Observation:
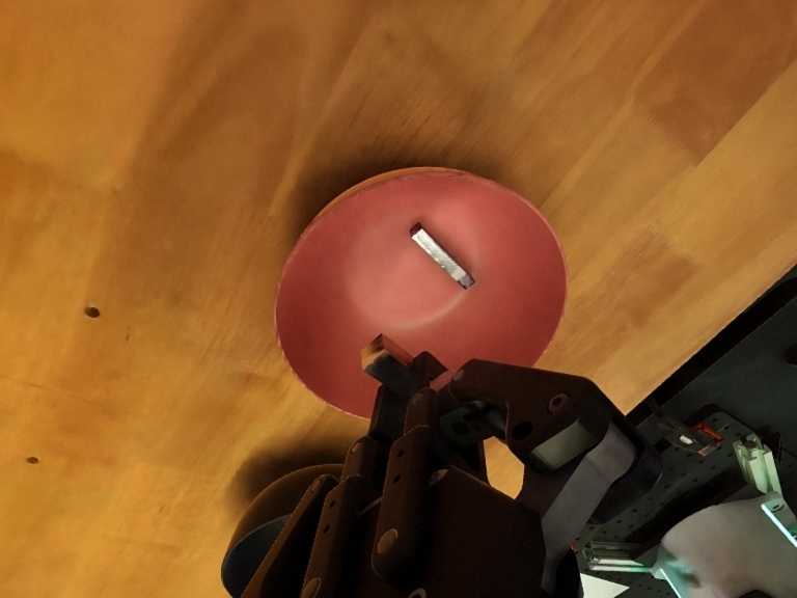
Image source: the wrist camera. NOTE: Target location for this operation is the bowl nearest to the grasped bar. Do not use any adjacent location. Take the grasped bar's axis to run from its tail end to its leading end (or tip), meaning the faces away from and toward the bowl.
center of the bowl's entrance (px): (426, 319)
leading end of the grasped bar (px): (416, 376)
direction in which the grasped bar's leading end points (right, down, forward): [-0.13, -0.53, 0.84]
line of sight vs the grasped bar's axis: 42.7 deg
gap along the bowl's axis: 59.2 mm
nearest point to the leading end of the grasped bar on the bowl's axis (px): (451, 392)
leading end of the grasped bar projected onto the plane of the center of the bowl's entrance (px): (397, 304)

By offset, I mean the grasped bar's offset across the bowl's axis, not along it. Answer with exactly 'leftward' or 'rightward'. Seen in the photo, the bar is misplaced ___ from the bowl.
leftward

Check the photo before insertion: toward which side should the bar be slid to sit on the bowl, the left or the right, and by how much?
The right, 12.9 mm

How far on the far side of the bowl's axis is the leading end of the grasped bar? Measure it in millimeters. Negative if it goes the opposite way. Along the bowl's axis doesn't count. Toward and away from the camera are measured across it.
-15.9

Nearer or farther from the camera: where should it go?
farther
